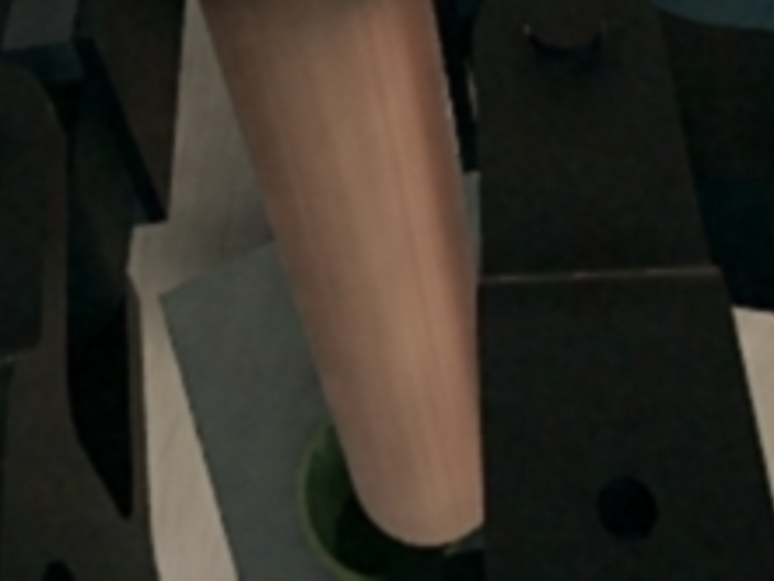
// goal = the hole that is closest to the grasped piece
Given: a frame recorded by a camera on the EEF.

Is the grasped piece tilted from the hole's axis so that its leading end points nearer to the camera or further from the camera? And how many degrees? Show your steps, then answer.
If it were straight, the grasped piece would be seen about 22° from end-on
It's seen about 25° from end-on
Its rear end leans 25 - 22 = 3° further from the camera, so its leading end points nearer to the camera
Answer: 3° nearer

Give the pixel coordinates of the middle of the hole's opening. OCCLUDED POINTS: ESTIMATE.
(386, 482)

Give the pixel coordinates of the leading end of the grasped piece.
(429, 463)

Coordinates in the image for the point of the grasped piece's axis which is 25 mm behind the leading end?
(409, 377)

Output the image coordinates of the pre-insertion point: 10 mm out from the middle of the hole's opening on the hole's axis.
(376, 456)

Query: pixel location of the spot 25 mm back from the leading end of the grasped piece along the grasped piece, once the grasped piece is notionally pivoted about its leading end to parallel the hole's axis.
(405, 390)

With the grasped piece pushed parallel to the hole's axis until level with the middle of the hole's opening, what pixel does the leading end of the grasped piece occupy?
(433, 472)
